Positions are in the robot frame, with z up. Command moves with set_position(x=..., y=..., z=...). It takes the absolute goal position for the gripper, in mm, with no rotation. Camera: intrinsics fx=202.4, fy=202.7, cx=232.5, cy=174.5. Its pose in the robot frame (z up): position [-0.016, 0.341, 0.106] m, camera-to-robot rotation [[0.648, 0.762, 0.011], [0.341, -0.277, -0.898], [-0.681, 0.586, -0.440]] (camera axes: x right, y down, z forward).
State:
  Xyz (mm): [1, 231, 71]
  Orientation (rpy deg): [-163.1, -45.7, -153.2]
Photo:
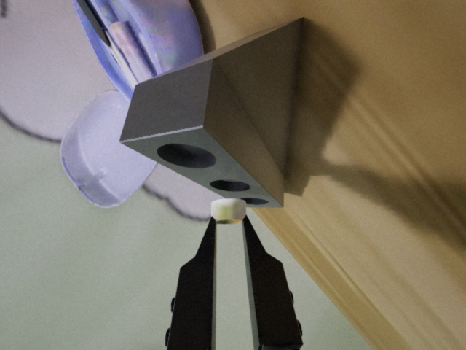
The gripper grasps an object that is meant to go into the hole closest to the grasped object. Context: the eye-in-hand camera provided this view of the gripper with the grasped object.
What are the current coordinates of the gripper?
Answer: [1, 231, 71]
